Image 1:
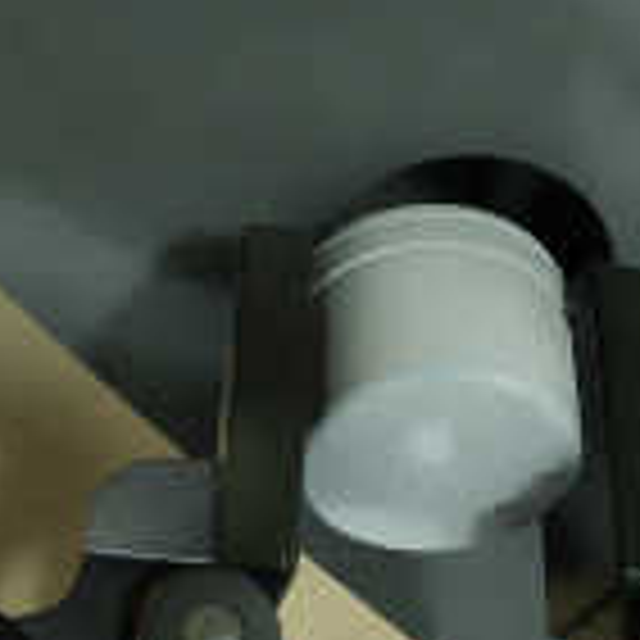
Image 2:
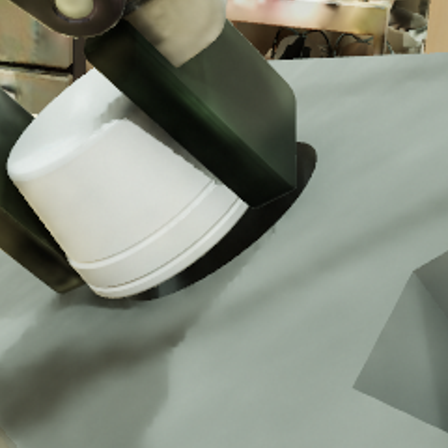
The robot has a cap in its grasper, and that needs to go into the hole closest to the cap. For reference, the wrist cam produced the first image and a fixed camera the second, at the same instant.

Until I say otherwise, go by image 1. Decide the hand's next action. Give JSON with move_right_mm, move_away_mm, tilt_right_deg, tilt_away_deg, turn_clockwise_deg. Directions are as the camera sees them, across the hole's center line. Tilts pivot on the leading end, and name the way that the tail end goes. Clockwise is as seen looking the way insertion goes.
{"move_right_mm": 4.9, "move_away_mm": -0.5, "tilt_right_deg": 0, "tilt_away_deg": -5, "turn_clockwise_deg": 0}
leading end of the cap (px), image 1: (424,314)
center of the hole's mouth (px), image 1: (463,288)
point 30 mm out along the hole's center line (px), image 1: (490,477)
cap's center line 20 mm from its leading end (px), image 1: (437,448)
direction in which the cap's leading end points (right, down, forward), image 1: [-0.04, -0.64, 0.77]
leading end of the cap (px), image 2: (176,221)
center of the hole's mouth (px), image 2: (215,219)
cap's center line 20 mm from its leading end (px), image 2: (95,123)
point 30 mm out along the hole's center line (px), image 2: (95,64)
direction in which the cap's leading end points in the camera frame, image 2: [0.60, 0.72, 0.35]
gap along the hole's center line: 3.4 mm
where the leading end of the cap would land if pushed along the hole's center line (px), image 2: (189,237)
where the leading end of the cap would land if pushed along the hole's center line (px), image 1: (422,296)
